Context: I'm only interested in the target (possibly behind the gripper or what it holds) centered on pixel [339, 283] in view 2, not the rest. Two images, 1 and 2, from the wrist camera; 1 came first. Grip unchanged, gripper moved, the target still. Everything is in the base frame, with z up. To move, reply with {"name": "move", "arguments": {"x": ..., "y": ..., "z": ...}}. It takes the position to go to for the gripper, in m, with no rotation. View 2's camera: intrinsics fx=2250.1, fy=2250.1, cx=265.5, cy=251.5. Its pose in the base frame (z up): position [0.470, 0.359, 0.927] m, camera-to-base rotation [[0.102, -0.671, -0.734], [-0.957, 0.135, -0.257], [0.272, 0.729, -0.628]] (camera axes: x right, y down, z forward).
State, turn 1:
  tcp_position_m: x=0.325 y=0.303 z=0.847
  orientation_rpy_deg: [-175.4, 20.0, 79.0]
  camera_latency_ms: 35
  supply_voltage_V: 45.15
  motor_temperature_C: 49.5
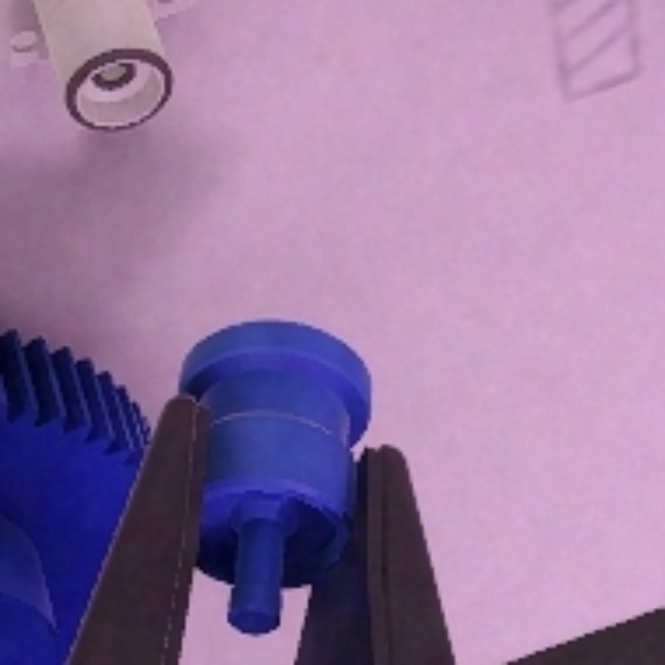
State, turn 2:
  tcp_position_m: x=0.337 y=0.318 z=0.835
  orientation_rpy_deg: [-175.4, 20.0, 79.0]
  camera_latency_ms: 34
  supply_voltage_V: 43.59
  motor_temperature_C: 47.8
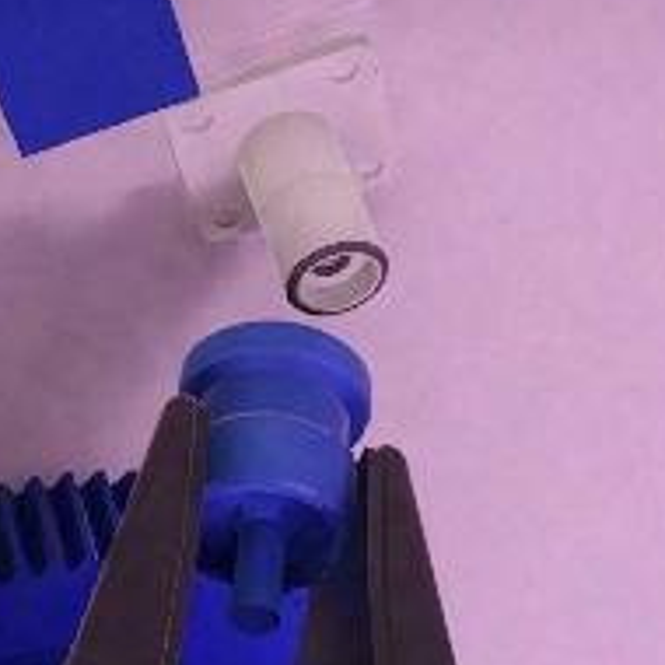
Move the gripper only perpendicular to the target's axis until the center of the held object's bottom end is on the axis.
{"name": "move", "arguments": {"x": 0.341, "y": 0.312, "z": 0.835}}
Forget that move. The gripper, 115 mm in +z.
{"name": "move", "arguments": {"x": 0.337, "y": 0.318, "z": 0.950}}
